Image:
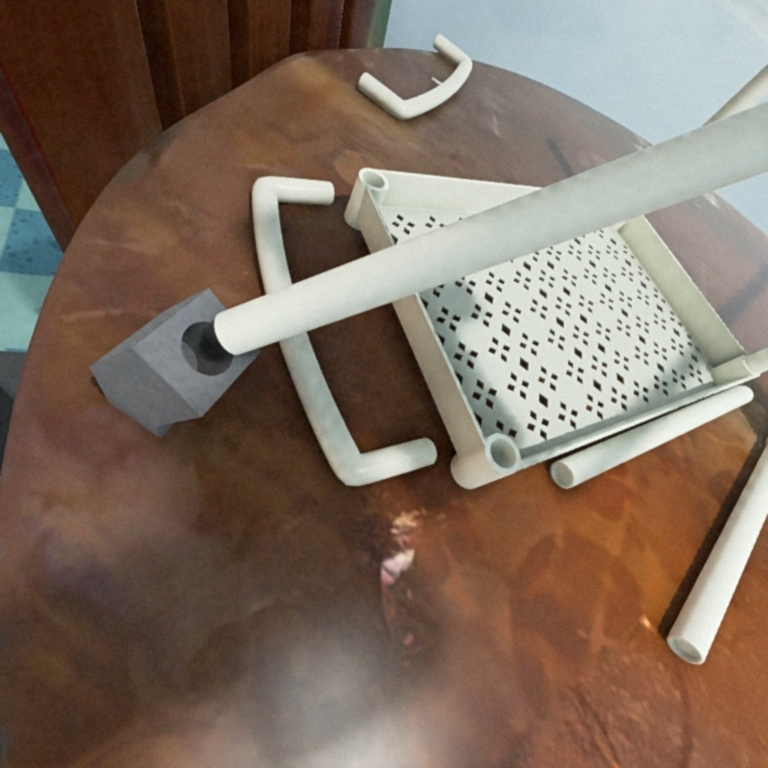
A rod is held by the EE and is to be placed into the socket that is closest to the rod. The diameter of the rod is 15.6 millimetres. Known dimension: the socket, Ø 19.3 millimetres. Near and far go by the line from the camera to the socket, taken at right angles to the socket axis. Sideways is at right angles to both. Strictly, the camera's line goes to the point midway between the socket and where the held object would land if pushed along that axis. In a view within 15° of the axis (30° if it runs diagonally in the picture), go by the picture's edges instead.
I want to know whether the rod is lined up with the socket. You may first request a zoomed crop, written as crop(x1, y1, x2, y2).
crop(100, 220, 370, 490)
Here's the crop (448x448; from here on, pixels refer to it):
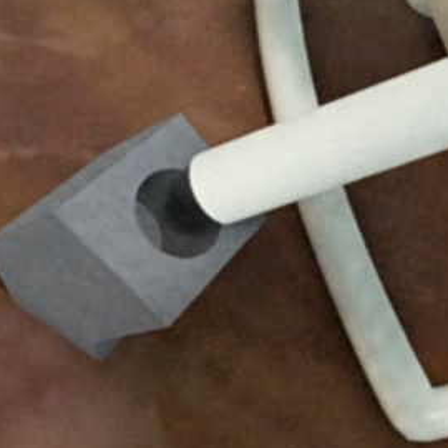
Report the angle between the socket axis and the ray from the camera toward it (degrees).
34.1 degrees
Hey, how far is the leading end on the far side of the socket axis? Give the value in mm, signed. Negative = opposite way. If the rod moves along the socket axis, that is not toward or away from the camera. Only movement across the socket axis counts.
6.6
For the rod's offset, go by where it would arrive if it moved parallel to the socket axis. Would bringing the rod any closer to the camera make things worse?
No
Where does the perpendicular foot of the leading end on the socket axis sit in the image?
(195, 207)
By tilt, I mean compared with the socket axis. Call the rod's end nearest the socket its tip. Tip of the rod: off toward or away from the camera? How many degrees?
Toward, 19.0°
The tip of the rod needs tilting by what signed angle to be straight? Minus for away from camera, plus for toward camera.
-19.0°
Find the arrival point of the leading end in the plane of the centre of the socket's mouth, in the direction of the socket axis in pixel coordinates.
(201, 194)
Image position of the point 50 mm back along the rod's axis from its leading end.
(429, 110)
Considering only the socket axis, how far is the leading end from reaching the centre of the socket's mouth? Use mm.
5.4 mm
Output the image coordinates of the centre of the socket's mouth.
(180, 213)
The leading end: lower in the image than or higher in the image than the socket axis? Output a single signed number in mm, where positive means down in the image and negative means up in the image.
-2.1
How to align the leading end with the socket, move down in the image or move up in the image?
down
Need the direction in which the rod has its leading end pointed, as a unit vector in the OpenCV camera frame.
[-0.93, 0.27, 0.26]
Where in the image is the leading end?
(215, 188)
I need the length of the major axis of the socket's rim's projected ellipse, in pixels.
96 px
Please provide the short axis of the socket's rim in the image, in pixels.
80 px
